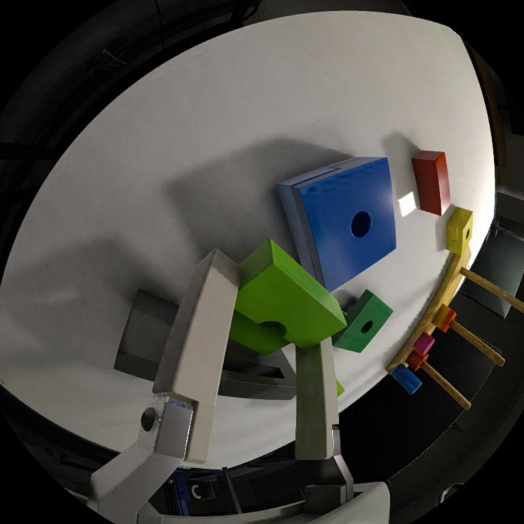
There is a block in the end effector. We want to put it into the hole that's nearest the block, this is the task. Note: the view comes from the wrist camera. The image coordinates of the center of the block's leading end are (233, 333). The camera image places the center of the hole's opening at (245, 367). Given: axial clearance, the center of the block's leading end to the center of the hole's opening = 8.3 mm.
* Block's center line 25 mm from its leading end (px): (261, 314)
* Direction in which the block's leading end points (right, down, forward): [-0.70, 0.60, 0.38]
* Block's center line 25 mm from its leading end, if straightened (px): (254, 303)
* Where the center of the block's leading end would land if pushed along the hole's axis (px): (227, 342)
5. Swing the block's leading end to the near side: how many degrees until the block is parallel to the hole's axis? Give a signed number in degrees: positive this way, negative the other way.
11
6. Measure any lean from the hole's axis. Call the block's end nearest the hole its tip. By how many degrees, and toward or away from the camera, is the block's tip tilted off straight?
11 degrees, away from the camera.
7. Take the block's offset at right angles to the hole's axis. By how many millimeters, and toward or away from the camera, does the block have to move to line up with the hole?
10.3 mm toward the camera.
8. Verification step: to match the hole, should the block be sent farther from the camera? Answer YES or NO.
NO
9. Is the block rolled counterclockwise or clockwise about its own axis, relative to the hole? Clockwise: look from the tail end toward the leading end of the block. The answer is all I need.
Clockwise
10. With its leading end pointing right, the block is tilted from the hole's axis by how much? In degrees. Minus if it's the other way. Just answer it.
-17
